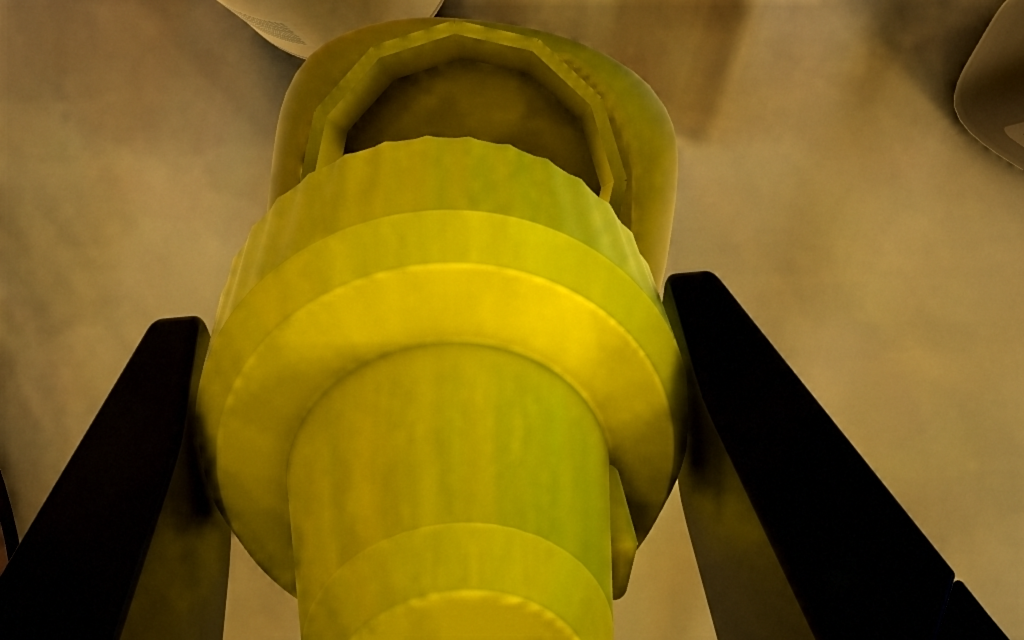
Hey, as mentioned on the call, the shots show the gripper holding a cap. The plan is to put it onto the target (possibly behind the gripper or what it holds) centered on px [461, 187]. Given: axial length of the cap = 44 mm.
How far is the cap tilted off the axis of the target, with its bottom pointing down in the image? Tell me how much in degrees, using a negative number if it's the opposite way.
-24.5
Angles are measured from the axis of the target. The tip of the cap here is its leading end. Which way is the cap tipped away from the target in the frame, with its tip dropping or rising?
rising
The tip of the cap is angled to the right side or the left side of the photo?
It is angled to the left side.
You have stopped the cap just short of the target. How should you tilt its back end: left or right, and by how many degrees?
Left, 4.5°
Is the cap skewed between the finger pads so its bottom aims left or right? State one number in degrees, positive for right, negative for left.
-0.3
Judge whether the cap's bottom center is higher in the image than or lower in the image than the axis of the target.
Lower
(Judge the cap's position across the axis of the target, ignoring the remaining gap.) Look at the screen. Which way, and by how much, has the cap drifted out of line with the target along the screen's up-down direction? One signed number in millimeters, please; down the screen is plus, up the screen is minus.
+15 mm
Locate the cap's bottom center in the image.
(441, 342)
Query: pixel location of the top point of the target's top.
(461, 21)
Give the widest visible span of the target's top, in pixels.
329
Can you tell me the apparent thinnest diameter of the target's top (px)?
321
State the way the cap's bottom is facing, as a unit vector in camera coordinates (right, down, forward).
[-0.08, -0.47, 0.88]
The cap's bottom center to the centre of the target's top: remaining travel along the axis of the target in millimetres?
Can't tell exactly from nearly end-on: about 8 to 22 mm. A side view would settle it.
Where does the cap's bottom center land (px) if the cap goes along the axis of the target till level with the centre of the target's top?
(450, 329)
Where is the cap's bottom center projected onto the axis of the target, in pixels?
(455, 179)
